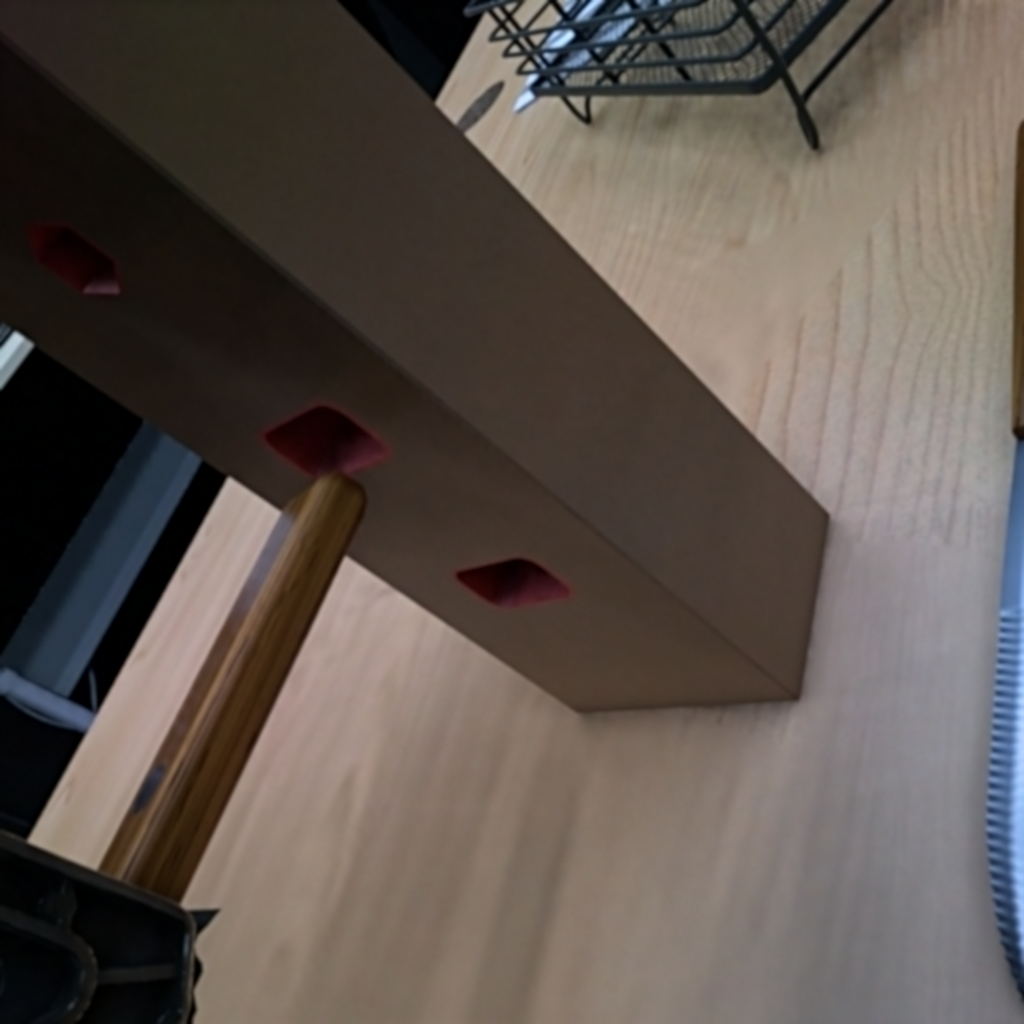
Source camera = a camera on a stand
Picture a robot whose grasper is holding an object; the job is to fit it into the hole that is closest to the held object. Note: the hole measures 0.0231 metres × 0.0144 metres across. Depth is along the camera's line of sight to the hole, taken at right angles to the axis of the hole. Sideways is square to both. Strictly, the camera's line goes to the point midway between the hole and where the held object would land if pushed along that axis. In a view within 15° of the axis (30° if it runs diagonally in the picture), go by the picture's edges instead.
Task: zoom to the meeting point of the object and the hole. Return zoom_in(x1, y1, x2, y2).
zoom_in(20, 230, 620, 830)
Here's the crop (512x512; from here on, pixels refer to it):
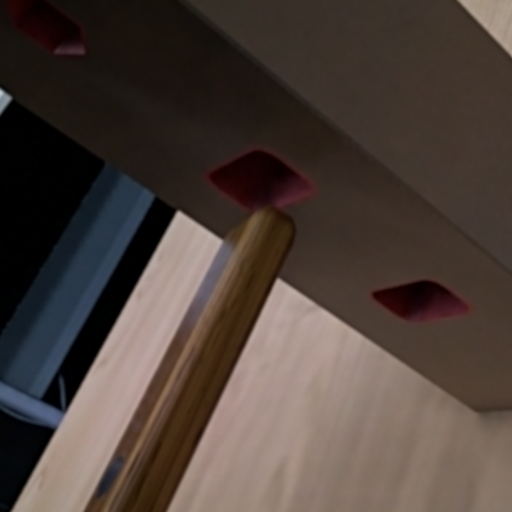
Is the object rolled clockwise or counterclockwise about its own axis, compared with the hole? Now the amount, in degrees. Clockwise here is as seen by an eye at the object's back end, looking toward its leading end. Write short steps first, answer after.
Across its leading end, its midline runs from (253, 211) to (282, 230)
Matched to the hole, that would run from (255, 210) to (280, 230)
So it's rolled about 7° counterclockwise
Answer: Counterclockwise, 7°
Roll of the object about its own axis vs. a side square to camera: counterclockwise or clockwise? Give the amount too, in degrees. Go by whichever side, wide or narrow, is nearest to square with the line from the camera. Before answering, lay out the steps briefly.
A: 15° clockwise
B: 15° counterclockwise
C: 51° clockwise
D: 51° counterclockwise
Across its leading end, its midline runs from (253, 211) to (282, 230)
Square to the camera, that would run from (252, 213) to (283, 228)
So it's rolled about 15° clockwise
Answer: A
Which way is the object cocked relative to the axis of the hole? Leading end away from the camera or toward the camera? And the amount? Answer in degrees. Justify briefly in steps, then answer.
If it were straight, the object would be seen about 63° from end-on
It's seen about 59° from end-on
Its back end leans 63 - 59 = 4° toward the camera, so its leading end points away from the camera
Answer: Away, 4°
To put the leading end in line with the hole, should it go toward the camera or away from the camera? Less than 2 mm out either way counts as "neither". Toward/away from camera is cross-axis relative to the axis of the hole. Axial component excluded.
neither
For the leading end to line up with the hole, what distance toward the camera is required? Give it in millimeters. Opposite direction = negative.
1.1
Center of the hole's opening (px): (259, 183)
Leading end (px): (268, 220)
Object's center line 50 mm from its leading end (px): (150, 456)
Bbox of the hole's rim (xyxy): [202, 145, 320, 216]
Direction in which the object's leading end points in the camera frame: [0.28, -0.78, 0.56]
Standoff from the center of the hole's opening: 6.1 mm
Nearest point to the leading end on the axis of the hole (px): (247, 208)
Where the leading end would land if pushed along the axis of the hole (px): (279, 196)
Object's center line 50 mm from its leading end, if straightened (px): (151, 462)
